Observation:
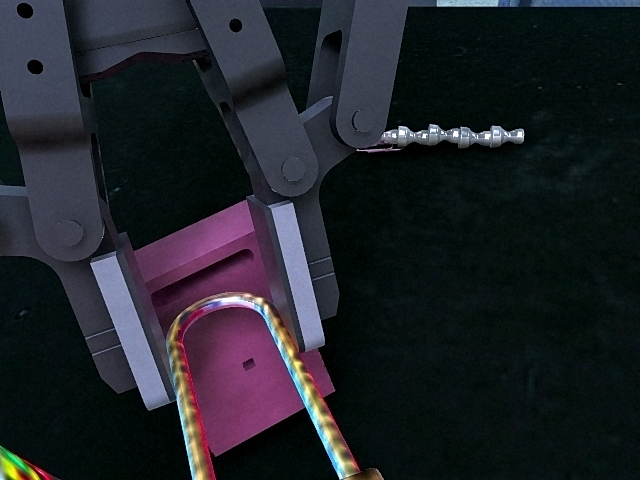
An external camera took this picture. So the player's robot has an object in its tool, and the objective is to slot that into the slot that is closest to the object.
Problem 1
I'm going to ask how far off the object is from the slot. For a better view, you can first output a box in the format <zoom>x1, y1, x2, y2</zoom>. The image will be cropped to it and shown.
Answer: <zoom>0, 190, 290, 480</zoom>
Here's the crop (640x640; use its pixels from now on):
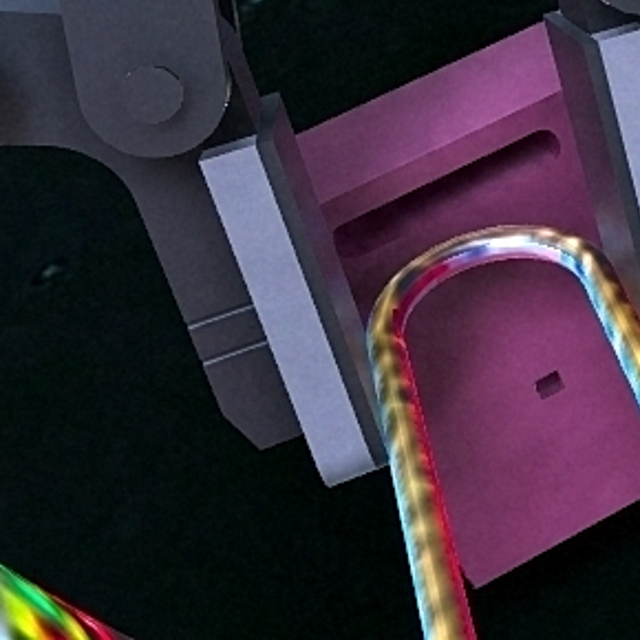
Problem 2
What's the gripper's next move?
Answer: Tilt the object's back end 2° nearer to the camera, pivoting on its leading end. Twist it 10° anticlockwise, as seen from its back end. Shift the object 5 mm nearer to the camera. Then push it straight in.
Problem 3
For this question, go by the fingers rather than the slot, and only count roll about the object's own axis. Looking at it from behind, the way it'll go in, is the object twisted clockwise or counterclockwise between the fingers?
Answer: clockwise
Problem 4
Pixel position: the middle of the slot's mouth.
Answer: (448,193)
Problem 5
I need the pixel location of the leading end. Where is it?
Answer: (466,240)
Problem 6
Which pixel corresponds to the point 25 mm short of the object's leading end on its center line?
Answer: (517,364)
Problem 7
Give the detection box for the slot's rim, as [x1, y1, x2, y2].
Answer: [323, 123, 566, 265]
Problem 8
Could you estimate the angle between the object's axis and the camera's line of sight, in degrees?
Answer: 36
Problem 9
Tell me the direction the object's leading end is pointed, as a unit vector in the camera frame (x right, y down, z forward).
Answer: [-0.39, -0.46, 0.80]
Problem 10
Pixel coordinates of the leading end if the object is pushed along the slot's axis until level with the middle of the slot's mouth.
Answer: (461,227)
